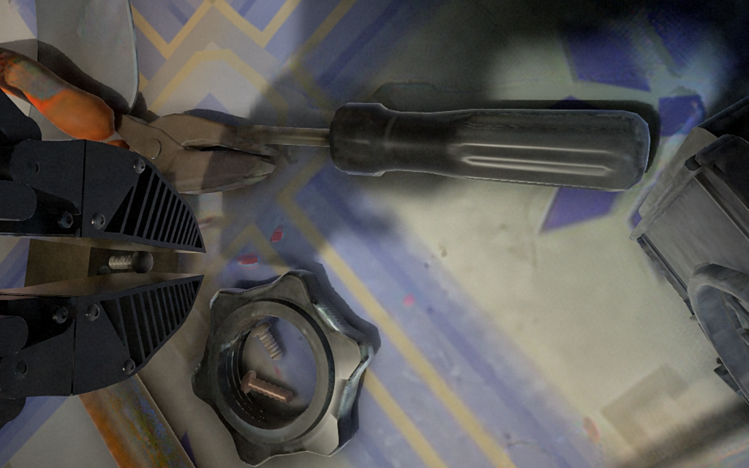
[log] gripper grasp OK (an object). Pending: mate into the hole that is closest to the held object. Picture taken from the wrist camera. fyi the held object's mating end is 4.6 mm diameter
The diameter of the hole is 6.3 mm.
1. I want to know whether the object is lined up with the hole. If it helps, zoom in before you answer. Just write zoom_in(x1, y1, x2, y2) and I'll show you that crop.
zoom_in(80, 230, 180, 330)
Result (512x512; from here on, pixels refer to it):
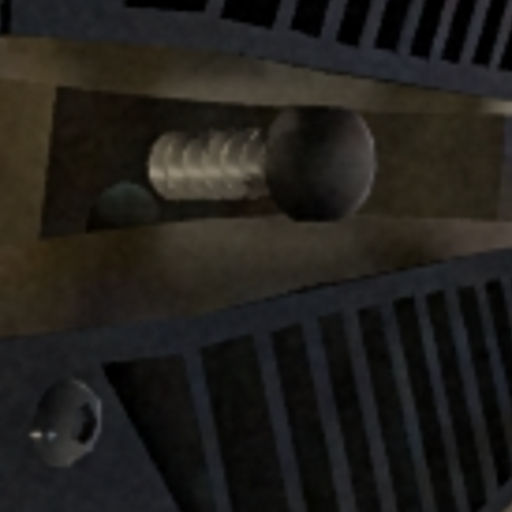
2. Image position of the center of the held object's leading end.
(153, 166)
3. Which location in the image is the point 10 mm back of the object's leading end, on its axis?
(270, 162)
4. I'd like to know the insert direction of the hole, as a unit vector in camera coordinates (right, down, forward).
[-0.93, 0.02, 0.36]
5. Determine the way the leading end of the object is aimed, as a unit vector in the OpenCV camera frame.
[-0.94, 0.04, 0.35]
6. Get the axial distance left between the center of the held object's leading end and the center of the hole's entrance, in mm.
2
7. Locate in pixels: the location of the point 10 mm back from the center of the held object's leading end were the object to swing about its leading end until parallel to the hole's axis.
(269, 166)
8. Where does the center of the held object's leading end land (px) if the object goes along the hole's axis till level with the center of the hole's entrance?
(126, 166)
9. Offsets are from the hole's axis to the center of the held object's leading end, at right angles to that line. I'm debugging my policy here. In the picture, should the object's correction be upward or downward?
Downward
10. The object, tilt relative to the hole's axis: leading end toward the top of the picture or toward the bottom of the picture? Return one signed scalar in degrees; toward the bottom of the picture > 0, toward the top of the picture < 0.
1
